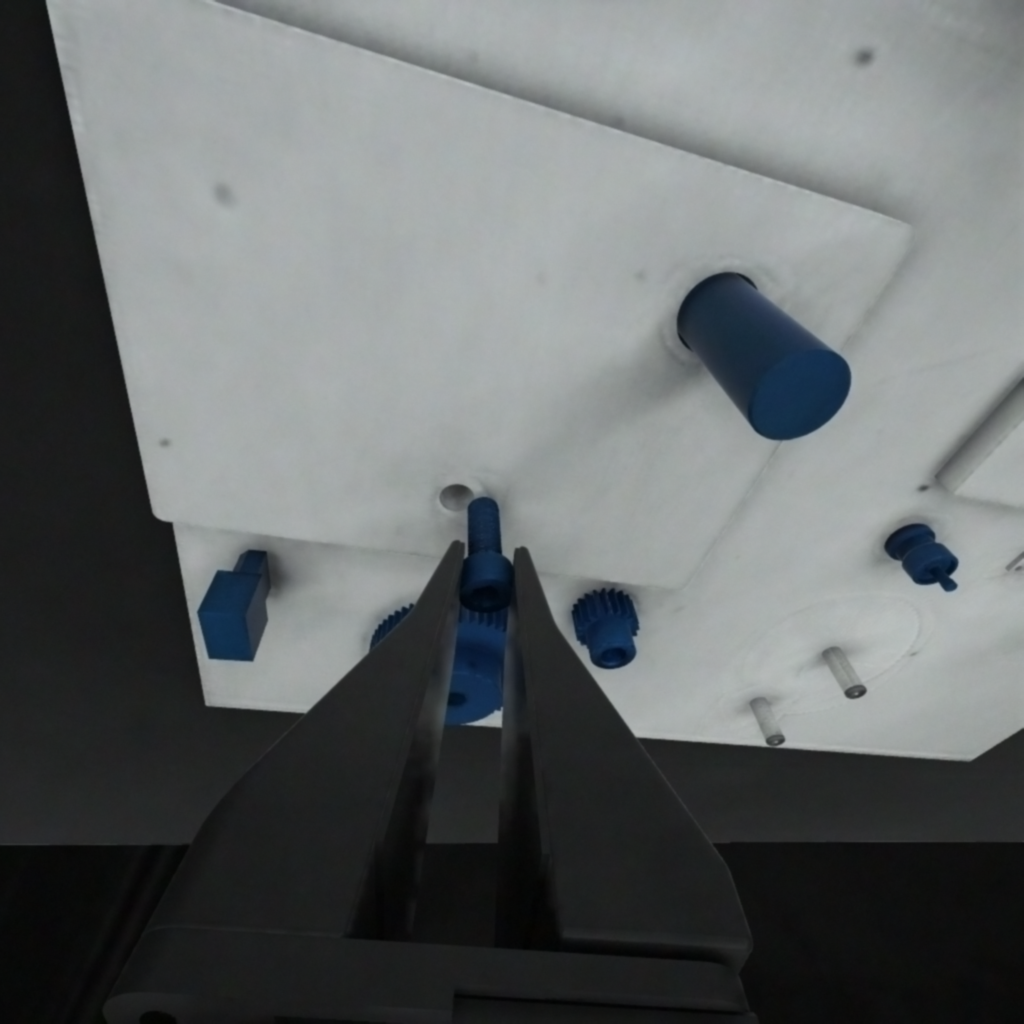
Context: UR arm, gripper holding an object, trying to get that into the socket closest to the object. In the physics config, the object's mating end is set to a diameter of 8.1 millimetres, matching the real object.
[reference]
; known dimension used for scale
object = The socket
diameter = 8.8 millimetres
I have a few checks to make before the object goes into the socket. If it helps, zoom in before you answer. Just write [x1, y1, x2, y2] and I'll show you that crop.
[410, 440, 580, 610]
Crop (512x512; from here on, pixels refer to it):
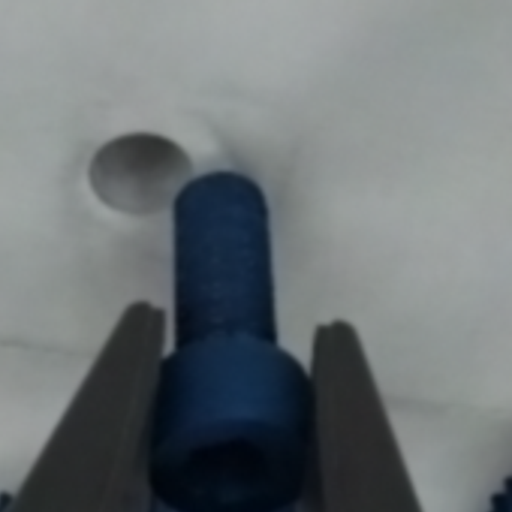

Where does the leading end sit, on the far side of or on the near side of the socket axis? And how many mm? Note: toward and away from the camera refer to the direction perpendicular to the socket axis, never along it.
far side, 1 mm

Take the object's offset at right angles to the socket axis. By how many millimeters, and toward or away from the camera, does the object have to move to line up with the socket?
1 mm toward the camera.

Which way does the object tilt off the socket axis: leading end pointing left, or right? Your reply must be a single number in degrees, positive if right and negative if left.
0

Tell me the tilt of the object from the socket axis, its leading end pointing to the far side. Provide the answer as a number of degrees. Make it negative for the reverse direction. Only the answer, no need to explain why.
-4

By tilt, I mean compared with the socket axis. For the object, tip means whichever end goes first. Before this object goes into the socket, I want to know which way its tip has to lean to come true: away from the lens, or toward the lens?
Away from the lens

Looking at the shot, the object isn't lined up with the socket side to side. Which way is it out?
Right

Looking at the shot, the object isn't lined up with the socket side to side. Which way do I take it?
Left

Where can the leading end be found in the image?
(220, 206)

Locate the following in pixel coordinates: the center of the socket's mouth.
(141, 176)

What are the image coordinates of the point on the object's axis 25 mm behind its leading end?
(230, 437)

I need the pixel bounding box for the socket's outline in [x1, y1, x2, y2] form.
[89, 135, 193, 216]

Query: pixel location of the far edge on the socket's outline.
(142, 216)

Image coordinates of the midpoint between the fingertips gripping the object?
(243, 377)

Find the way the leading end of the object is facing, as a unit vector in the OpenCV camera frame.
[-0.07, -0.69, 0.72]

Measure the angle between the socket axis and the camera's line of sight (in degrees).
38 deg

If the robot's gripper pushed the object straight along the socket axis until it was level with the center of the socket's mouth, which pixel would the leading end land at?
(220, 189)
